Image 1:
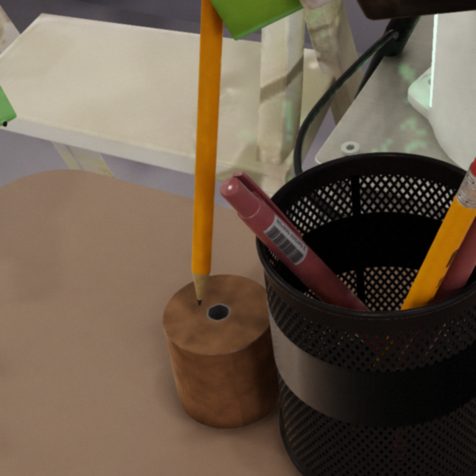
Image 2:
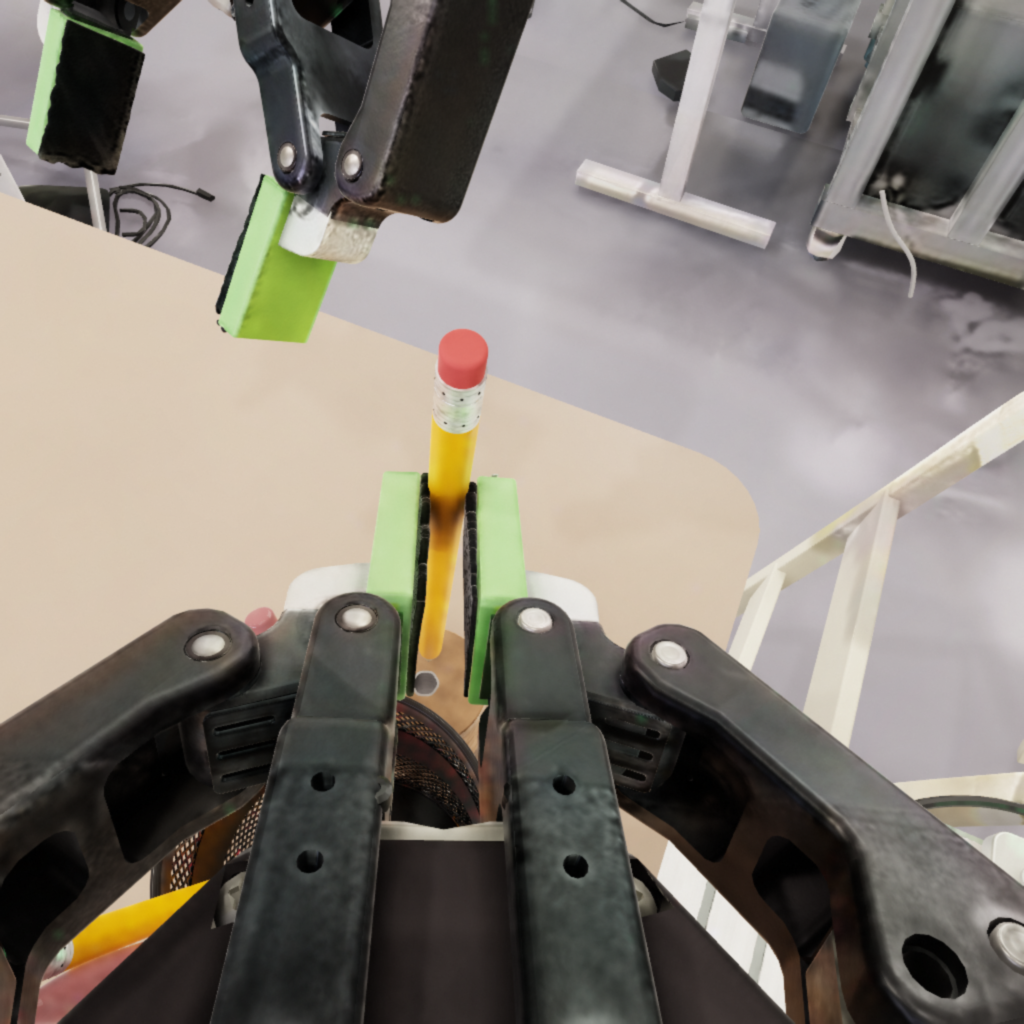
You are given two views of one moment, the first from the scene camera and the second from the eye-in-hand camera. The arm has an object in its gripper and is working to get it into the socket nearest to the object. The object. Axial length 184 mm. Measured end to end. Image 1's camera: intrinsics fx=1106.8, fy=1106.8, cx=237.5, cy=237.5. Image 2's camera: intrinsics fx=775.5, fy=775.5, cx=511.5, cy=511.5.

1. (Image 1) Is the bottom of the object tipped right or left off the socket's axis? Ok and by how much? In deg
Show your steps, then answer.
Bottom at (199, 305)
50 mm back along its center line: (204, 199)
If it were straight, that would be at (180, 203)
The difference has a component of 23.9 px right
At about 2.85 px/mm, that's 23.9 / 2.85 = 8.4 mm
Its top leans asin(8.4 / 50) = 10° that way, so its bottom points left
Answer: left, 10°
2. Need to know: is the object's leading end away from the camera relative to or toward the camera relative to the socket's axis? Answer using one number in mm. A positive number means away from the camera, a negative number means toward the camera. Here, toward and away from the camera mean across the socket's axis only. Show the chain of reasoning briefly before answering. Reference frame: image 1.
Image 1: bottom at (199, 305), socket at (218, 312)
Image 2: bottom at (428, 660), socket at (425, 683)
Let g be the gap along the axis, d the offset away from image 1's camera, and s the offset to the right in image 1
s ≈ -6.6 mm
In image 1 it looks 3.8 mm out along the axis: 0.72 g + 0.69 d + 0.01 s = 3.8
In image 2 it looks 1.7 mm across the axis (right is positive): 0.99 d + 0.1 s = 1.7
Solving: g = 3.1 mm, d = 2.4 mm
Answer: 2.4
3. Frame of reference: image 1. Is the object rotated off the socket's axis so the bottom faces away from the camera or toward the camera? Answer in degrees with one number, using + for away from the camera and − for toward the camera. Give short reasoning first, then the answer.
If it were straight, the object would be seen about 47° from end-on
It's seen about 48° from end-on
Its top leans 48 - 47 = 1° away from the camera, so its bottom points toward the camera
Answer: -1
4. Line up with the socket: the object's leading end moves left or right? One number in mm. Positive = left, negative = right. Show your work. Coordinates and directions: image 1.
Bottom at (199, 305), socket at (218, 312)
Gap along the axis ≈ 3.0 mm
Pushed straight in, it lands at (200, 311)
Its miss has a component of 17.4 px left
Scale that way ≈ 2.63 px/mm
Offset = 17.4 / 2.63 = 6.6 mm
Answer: -6.6
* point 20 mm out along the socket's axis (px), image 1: (211, 273)
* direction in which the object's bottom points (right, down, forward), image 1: [-0.05, 0.78, 0.62]
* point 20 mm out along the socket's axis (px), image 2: (423, 661)
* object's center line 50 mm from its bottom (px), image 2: (433, 621)
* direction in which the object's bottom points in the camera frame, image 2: [-0.12, 0.40, 0.91]
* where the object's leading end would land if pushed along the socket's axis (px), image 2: (428, 664)
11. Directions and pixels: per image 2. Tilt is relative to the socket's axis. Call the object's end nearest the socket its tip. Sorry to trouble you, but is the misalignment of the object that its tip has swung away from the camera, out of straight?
Yes
